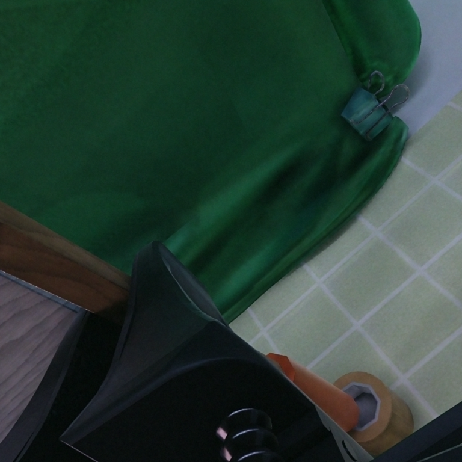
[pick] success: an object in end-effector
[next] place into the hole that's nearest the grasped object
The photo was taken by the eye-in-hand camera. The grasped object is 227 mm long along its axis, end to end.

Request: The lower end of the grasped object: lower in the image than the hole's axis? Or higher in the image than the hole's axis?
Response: lower

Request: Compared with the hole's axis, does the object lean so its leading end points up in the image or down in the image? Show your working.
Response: Leading end at [341, 413]
50 mm back along its center line: [299, 391]
If it were straight, that would be at [292, 382]
The difference has a component of 9.3 px down in the image
At about 2.63 px/mm, that's 9.3 / 2.63 = 3.5 mm
Its tail end leans asin(3.5 / 50) = 4° that way, so its leading end points up in the image
Final answer: up

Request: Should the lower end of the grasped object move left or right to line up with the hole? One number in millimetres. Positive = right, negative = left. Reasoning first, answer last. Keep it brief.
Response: Leading end at [341, 413], hole at [357, 405]
Gap along the axis ≈ 3.9 mm
Pushed straight in, it lands at [344, 415]
Its miss has a component of 13.2 px left
Scale that way ≈ 2.1 px/mm
Offset = 13.2 / 2.1 = 6.3 mm
Final answer: +6.3

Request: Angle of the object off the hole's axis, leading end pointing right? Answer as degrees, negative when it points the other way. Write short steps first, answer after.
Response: Leading end at [341, 413]
50 mm back along its center line: [299, 391]
If it were straight, that would be at [292, 382]
The difference has a component of 6.5 px right
At about 2.41 px/mm, that's 6.5 / 2.41 = 2.7 mm
Its tail end leans asin(2.7 / 50) = 3° that way, so its leading end points left
Final answer: -3
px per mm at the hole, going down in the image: 2.3
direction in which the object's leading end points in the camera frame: [0.49, 0.44, 0.75]
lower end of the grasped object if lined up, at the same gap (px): [353, 403]
